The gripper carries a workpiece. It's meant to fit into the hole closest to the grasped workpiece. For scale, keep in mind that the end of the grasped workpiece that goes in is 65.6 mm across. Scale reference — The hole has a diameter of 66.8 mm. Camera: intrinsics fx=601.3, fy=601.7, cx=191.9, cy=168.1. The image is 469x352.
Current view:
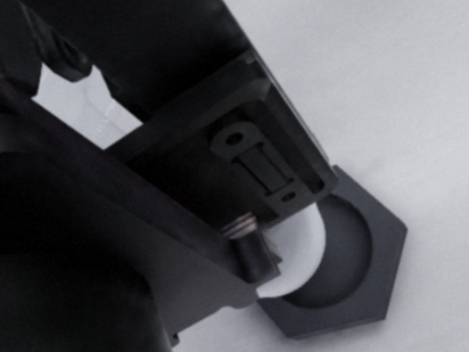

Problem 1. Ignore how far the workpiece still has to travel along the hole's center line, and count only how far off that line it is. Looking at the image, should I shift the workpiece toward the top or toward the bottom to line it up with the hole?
Shift it toward the bottom of the image.

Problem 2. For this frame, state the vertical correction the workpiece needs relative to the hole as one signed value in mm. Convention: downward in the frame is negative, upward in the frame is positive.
-3 mm

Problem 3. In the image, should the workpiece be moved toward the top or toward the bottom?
Bottom

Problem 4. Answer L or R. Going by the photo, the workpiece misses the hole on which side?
L
